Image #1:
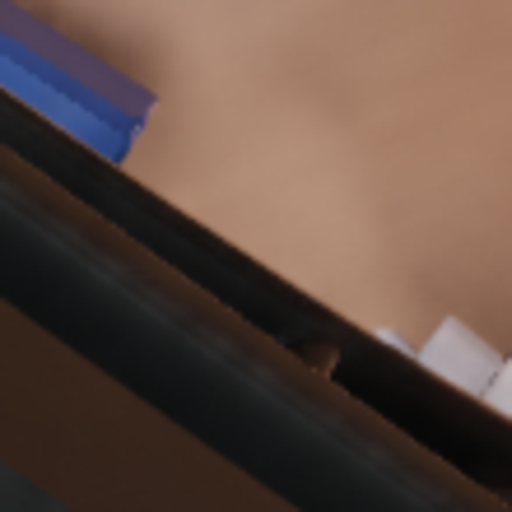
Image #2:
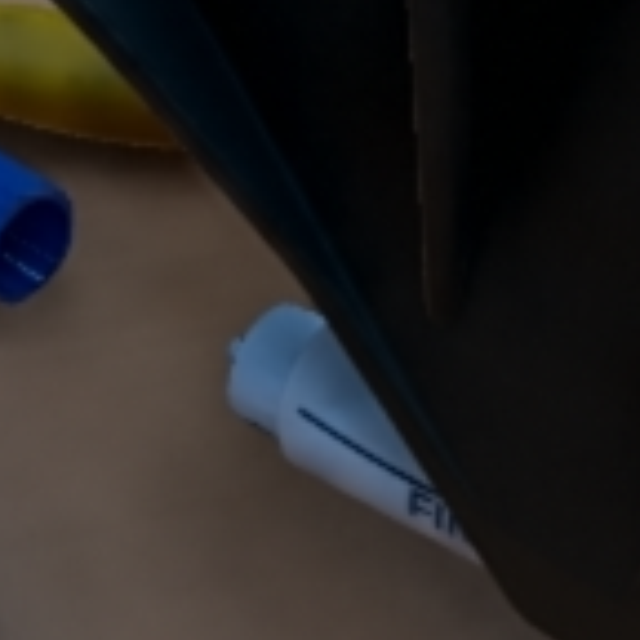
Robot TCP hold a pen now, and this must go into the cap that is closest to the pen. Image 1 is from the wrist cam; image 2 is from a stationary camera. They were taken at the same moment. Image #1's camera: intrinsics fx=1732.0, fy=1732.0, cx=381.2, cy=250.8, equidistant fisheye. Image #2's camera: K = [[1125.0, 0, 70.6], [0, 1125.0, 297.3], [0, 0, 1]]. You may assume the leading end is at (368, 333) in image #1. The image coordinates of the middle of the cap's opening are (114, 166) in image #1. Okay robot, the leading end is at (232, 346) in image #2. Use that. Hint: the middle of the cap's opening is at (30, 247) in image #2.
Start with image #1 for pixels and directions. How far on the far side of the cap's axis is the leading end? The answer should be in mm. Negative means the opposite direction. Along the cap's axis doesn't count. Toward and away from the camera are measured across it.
-3.2
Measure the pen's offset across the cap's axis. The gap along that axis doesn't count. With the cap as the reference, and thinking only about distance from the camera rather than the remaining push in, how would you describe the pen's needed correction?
Further from the camera
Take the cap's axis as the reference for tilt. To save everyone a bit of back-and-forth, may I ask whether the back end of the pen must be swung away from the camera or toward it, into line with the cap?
Away
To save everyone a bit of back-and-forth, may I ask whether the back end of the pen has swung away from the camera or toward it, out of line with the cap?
Toward
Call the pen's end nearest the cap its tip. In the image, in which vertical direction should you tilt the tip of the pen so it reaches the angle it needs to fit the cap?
Down
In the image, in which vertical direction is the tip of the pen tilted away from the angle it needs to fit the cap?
Up
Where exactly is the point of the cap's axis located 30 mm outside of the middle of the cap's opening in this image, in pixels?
(349, 323)
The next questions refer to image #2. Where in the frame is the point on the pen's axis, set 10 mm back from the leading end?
(304, 379)
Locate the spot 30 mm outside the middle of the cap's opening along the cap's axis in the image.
(208, 362)
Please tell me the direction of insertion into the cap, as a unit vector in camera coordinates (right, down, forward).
[-0.71, -0.47, 0.53]
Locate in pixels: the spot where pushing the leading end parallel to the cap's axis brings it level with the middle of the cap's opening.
(38, 225)
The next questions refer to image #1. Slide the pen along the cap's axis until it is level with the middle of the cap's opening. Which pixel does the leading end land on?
(114, 164)
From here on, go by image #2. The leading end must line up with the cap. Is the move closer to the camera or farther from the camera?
Farther
